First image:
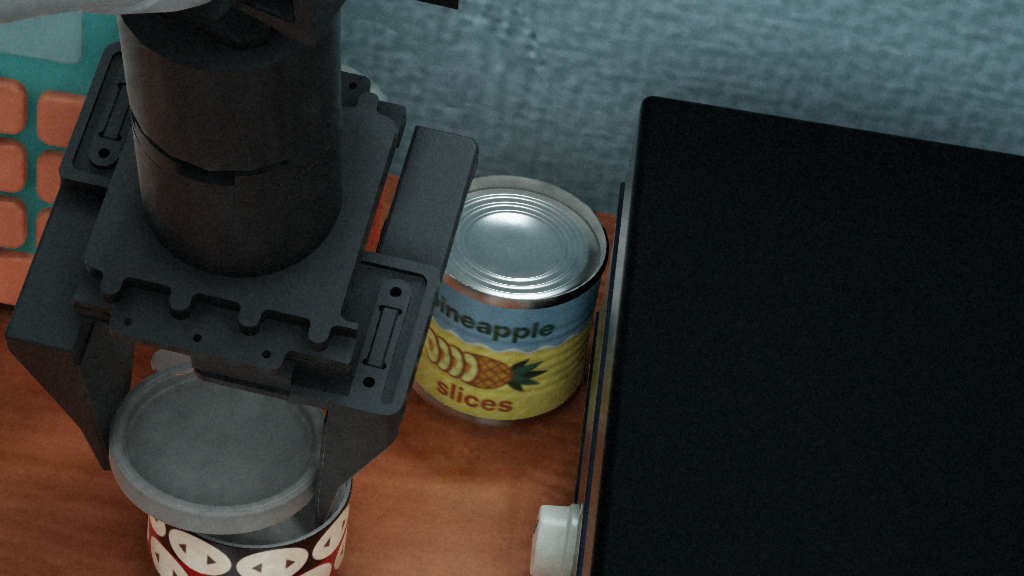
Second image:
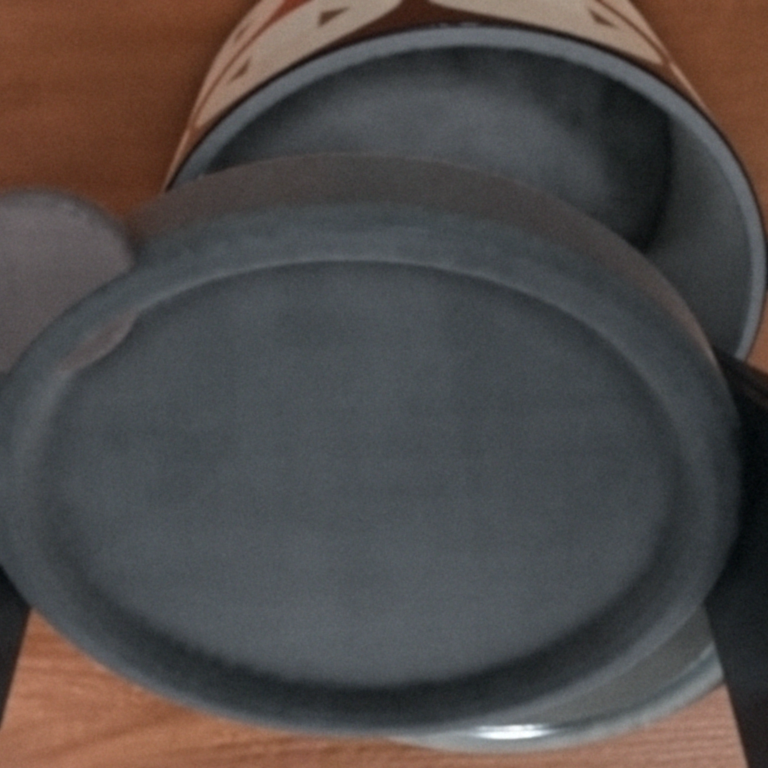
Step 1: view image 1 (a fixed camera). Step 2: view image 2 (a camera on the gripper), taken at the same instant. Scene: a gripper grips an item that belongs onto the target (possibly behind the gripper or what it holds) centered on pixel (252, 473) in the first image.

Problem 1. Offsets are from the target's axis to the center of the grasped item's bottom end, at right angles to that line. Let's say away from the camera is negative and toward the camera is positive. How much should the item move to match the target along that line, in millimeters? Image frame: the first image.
-4.6 mm
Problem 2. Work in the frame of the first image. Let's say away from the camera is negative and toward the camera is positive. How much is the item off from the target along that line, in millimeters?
+4.6 mm
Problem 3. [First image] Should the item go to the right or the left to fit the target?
It should go to the right.
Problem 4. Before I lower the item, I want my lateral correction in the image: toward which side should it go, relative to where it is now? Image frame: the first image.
The right.
